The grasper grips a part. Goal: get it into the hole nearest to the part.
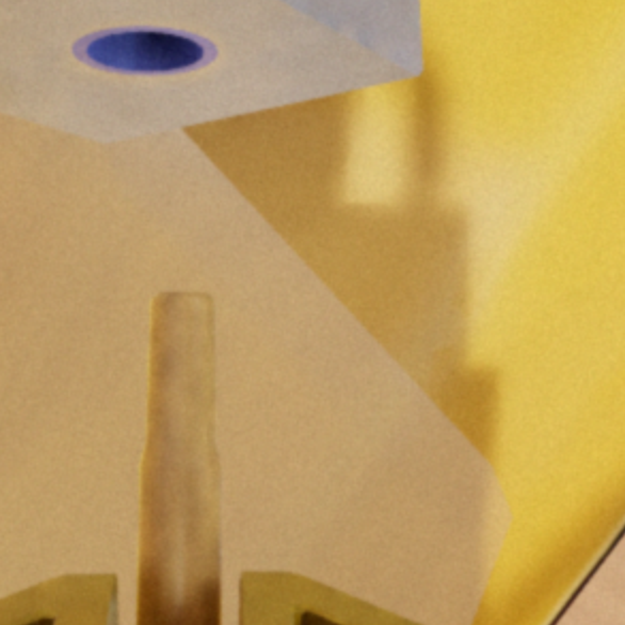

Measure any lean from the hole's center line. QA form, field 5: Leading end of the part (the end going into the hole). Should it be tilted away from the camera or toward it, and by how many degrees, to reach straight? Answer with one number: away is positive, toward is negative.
5°
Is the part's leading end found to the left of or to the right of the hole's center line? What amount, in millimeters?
3.2 mm right
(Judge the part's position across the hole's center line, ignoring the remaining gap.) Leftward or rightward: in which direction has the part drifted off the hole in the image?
Rightward
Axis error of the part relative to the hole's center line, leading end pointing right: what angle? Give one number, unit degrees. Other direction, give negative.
+1
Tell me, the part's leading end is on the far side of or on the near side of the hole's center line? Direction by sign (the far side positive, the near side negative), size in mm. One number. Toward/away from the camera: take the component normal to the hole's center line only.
+6.4
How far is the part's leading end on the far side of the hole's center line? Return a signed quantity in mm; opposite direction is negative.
+6.4
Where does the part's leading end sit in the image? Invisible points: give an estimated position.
(183, 293)
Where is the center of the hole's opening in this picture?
(145, 52)
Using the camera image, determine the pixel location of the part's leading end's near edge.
(183, 291)
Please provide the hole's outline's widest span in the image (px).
118
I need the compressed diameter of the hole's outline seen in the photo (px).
40
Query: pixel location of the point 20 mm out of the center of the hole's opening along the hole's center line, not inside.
(144, 290)
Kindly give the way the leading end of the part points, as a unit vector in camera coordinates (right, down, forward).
[0.00, -0.99, 0.12]
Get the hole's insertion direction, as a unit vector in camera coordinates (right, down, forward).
[-0.02, -0.98, 0.20]
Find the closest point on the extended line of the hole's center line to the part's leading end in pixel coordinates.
(144, 282)
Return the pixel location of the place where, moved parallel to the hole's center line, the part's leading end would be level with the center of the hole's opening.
(182, 77)
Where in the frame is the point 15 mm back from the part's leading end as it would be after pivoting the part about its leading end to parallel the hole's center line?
(183, 472)
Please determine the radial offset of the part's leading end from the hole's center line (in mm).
7.1
